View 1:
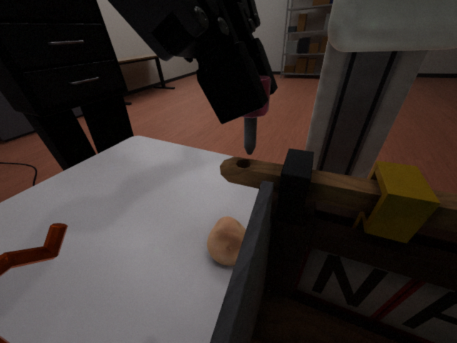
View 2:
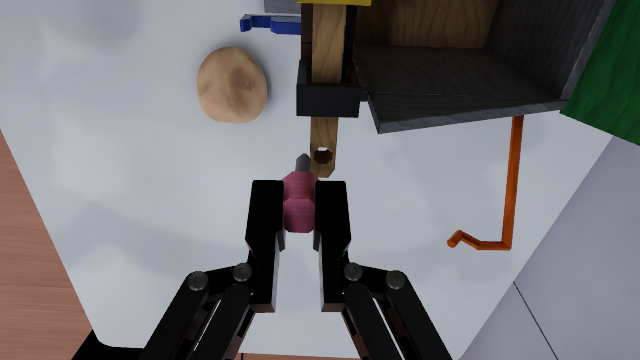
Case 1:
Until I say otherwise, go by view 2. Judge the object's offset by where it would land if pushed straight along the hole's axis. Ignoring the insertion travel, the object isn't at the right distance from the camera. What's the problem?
It's too close to the camera.
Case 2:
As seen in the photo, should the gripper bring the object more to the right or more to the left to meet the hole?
It should bring it more to the right.
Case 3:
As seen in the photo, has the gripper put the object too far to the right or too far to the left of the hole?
It has put it too far to the left.
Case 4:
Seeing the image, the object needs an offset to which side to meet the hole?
The right
